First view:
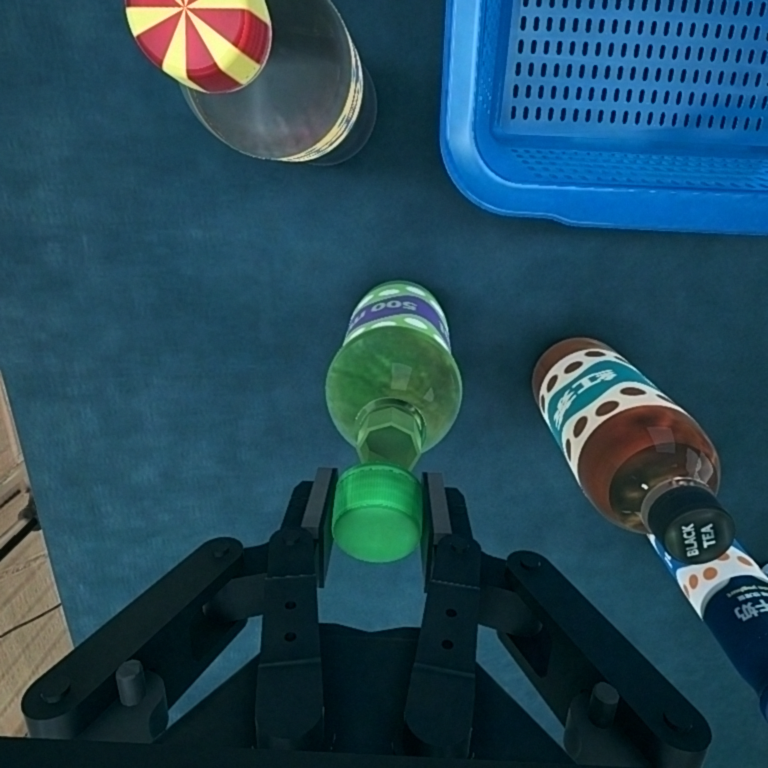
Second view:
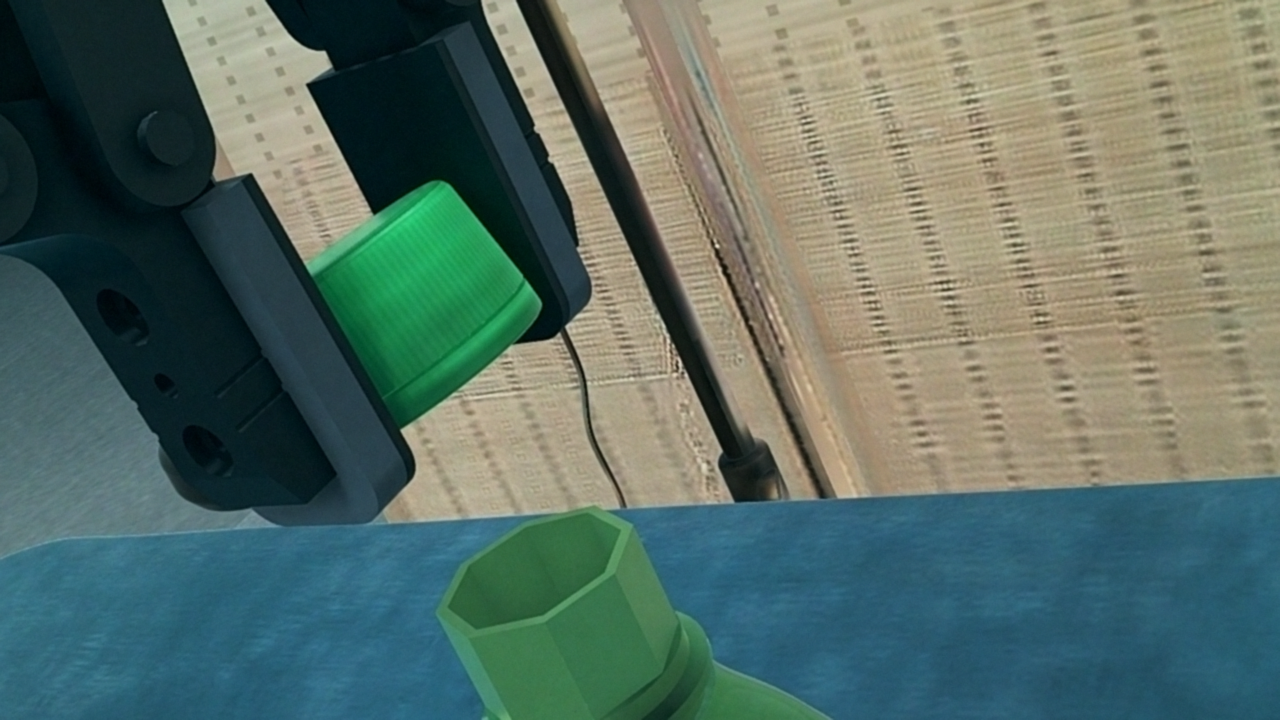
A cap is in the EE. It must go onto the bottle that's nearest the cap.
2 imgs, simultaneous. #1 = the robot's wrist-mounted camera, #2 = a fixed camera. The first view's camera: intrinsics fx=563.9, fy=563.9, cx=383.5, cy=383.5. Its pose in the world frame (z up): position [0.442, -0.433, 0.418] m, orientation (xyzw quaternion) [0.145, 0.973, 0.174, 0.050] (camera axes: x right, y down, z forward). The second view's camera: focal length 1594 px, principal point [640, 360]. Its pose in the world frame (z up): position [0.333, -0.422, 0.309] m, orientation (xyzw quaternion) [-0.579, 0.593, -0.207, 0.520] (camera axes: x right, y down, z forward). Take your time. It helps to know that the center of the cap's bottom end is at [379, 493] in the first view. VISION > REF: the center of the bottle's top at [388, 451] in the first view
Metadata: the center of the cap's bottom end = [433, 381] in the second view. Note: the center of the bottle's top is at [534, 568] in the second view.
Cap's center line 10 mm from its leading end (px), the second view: [380, 310]
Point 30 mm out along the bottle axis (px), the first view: [385, 492]
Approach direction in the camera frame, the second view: [0.38, 0.85, 0.37]
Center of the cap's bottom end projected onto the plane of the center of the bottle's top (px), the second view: [522, 557]
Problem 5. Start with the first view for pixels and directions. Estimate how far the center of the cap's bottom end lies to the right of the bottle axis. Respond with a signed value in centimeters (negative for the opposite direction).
-0.20
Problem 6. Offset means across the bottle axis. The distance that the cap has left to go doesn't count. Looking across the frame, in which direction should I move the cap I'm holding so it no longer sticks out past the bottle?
To the right.
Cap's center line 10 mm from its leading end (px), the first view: [377, 515]
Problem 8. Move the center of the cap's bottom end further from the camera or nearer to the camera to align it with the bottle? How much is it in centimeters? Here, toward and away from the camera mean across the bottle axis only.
0.37 cm nearer
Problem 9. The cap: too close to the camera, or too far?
Too far
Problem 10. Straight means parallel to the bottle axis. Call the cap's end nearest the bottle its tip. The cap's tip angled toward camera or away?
toward
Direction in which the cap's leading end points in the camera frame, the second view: [0.56, 0.80, 0.22]
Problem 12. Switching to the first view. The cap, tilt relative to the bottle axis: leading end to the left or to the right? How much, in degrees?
1° left
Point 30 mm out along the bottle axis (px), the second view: [424, 351]
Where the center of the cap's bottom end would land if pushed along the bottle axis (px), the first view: [382, 459]
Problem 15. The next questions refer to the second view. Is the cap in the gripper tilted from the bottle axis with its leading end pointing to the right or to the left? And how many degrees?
10° right
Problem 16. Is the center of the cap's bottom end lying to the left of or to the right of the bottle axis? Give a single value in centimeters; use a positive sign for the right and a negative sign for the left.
-0.07
